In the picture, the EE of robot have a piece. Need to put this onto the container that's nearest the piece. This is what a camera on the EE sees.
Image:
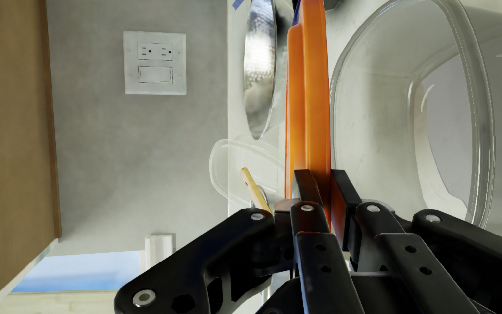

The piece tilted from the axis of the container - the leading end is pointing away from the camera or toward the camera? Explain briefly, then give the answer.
If it were straight, the piece would be seen about 68° from end-on
It's seen about 84° from end-on
Its rear end leans 84 - 68 = 16° away from the camera, so its leading end points toward the camera
So: toward
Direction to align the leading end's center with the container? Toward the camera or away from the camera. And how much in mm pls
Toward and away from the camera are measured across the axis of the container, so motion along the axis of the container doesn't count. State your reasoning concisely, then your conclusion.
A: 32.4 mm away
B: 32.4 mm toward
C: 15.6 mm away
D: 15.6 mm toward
Leading end at (313, 136), container at (377, 135)
Gap along the axis ≈ 40.6 mm
Pushed straight on, it lands at (365, 135)
Its miss has a component of 11.7 px away from the camera
Scale that way ≈ 0.75 px/mm
Offset = 11.7 / 0.75 = 15.6 mm
So: D
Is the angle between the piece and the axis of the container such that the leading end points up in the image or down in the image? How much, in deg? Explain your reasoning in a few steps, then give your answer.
Leading end at (313, 136)
20 mm back along its center line: (285, 136)
If it were straight, that would be at (286, 136)
The difference has a component of 0.3 px up in the image
At about 1.41 px/mm, that's 0.3 / 1.41 = 0.2 mm
Its rear end leans asin(0.2 / 20) = 1° that way, so its leading end points down in the image
So: down, 1°
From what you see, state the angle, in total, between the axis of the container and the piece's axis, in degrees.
16°
